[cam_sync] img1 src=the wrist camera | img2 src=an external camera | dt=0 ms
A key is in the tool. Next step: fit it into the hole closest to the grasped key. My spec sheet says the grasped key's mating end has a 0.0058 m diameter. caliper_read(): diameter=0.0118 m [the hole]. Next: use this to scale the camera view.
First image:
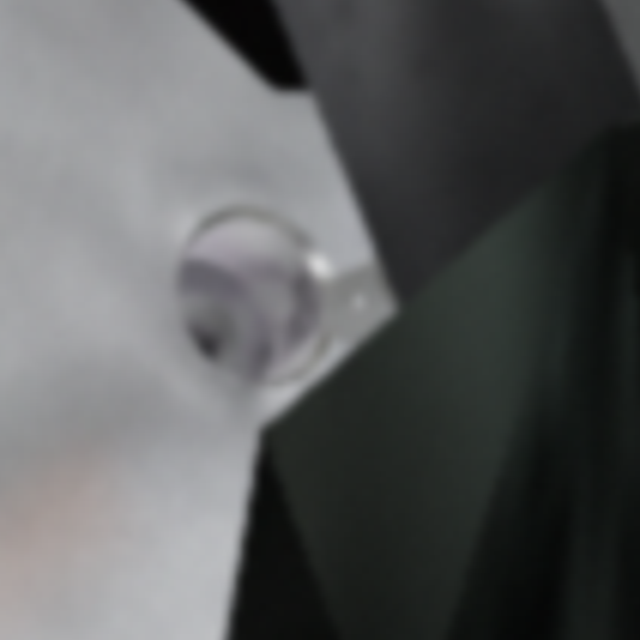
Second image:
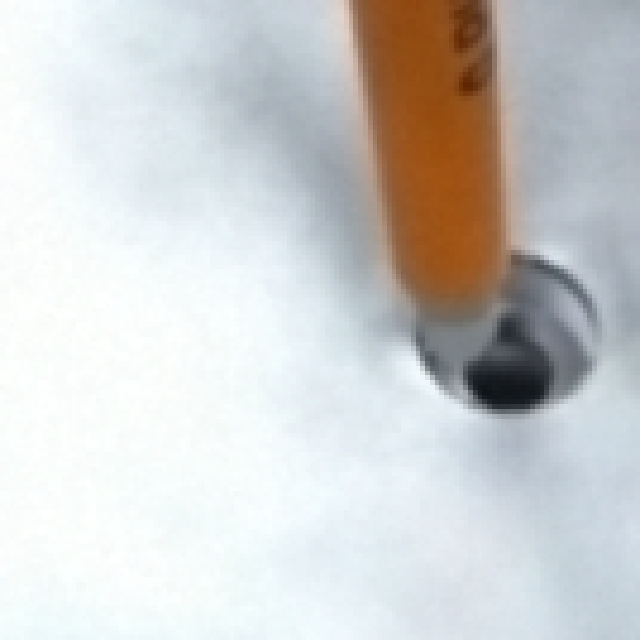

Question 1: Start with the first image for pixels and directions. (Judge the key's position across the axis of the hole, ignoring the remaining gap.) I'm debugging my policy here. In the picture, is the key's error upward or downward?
Downward
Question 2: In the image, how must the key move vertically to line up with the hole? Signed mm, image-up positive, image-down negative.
+4.7 mm
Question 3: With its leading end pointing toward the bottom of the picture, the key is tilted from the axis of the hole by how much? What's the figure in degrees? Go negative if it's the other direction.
0
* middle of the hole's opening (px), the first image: (258, 295)
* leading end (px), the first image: (344, 317)
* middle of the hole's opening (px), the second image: (508, 332)
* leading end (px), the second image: (459, 338)
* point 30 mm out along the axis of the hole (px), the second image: (507, 106)
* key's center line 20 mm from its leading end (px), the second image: (442, 184)
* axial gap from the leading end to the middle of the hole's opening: 5.4 mm
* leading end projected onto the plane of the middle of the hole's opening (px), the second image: (460, 372)
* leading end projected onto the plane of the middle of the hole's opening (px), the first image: (293, 352)
